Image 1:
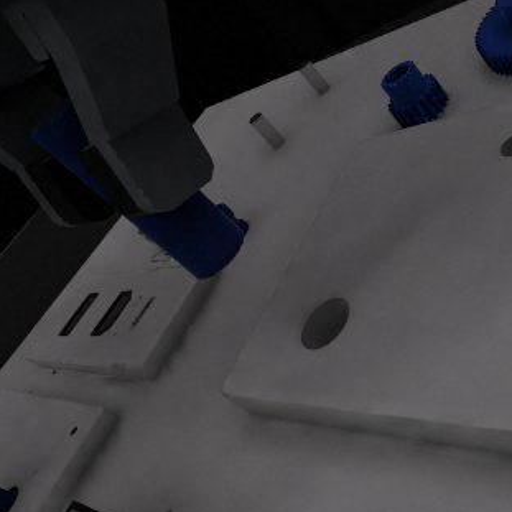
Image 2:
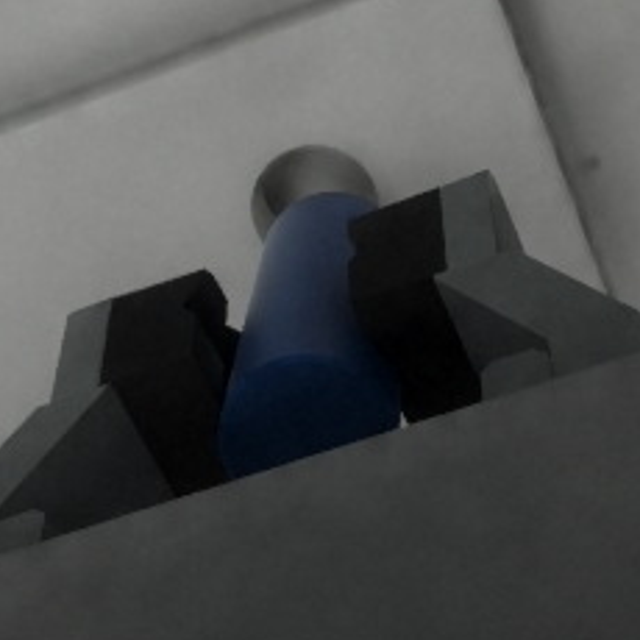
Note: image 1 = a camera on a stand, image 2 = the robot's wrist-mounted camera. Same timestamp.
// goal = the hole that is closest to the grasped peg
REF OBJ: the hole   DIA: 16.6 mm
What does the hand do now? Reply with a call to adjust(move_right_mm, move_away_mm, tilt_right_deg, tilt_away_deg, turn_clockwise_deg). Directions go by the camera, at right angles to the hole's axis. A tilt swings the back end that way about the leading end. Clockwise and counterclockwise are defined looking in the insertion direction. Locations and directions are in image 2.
adjust(-3.4, 4.9, 0, -1, 0)

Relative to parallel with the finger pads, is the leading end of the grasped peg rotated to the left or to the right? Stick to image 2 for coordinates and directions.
Left
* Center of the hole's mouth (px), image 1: (324, 322)
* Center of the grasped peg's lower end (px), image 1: (220, 254)
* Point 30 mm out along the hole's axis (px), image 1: (251, 257)
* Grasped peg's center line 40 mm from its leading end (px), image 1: (95, 141)
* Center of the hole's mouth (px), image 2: (315, 207)
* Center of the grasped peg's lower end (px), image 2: (334, 258)
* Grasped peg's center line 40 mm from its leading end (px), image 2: (313, 399)
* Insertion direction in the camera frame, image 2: [0.05, -0.26, 0.96]
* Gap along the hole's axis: 35.0 mm
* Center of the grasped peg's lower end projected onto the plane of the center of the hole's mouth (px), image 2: (347, 177)
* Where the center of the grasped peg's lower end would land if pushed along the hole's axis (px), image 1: (307, 330)

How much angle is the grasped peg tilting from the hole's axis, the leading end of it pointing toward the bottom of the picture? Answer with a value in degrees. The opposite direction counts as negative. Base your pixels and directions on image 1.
1
